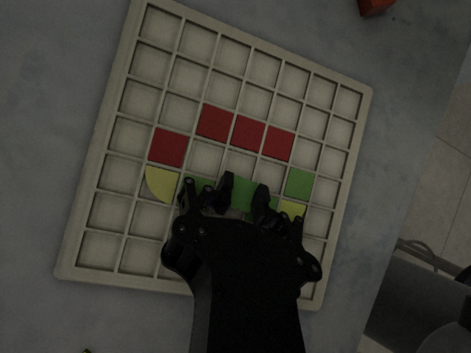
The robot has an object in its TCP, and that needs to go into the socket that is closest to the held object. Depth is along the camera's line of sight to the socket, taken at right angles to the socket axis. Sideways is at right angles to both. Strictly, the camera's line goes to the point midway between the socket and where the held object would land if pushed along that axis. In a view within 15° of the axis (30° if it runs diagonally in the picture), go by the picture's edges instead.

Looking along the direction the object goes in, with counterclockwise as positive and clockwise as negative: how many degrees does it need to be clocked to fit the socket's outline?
5°

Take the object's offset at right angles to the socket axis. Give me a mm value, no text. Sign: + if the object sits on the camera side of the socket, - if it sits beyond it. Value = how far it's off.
-2

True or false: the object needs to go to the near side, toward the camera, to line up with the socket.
True

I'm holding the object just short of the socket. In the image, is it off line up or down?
up

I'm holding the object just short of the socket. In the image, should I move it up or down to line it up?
down

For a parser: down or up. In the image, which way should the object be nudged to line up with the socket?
down
